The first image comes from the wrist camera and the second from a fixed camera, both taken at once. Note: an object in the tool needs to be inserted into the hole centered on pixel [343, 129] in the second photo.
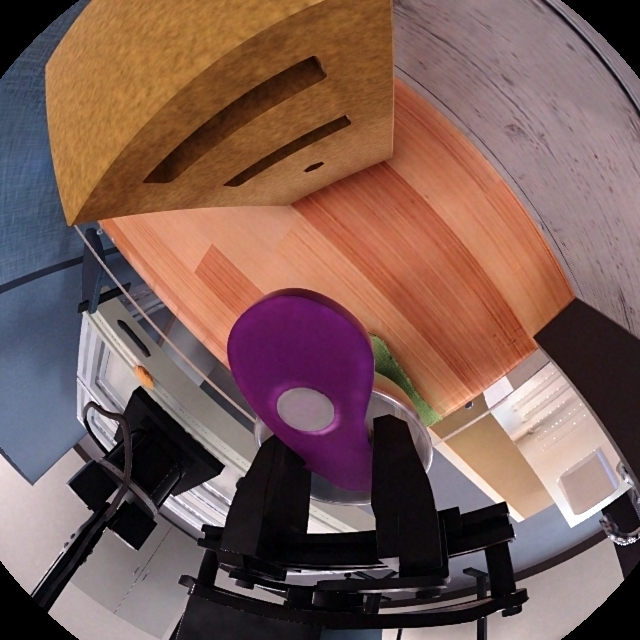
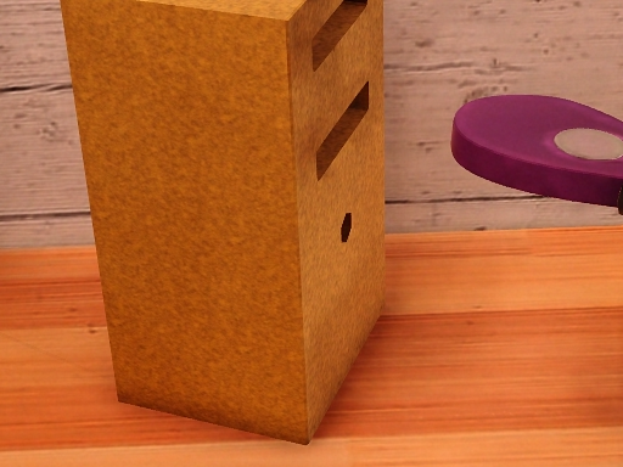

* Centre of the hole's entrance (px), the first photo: (284, 152)
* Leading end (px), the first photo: (265, 296)
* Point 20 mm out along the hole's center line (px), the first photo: (312, 207)
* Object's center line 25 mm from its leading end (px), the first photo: (304, 371)
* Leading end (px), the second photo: (454, 124)
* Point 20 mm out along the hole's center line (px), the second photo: (410, 140)
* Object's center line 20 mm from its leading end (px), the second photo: (529, 139)
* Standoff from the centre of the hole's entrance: 37.5 mm
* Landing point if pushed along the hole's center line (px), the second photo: (320, 103)
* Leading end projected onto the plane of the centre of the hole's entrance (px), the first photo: (208, 175)

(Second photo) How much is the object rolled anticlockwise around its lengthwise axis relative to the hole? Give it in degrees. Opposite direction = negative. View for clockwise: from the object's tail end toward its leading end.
-6

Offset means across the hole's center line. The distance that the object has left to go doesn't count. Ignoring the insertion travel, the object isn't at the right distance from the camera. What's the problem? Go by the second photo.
It's too close to the camera.

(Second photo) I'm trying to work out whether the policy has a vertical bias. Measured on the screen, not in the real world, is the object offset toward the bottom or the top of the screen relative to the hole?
Top

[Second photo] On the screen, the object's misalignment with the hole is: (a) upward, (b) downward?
(a) upward

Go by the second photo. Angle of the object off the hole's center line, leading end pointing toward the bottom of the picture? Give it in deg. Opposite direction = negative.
-3

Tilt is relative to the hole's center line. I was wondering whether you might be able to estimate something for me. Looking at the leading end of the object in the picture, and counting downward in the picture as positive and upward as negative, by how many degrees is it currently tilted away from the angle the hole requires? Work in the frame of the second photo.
-3°

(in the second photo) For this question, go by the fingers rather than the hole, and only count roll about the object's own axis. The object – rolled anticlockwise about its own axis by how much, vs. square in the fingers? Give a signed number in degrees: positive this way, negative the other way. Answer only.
-3

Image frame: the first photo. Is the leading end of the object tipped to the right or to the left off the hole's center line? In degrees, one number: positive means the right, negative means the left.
1

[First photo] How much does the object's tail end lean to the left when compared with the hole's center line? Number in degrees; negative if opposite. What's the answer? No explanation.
1
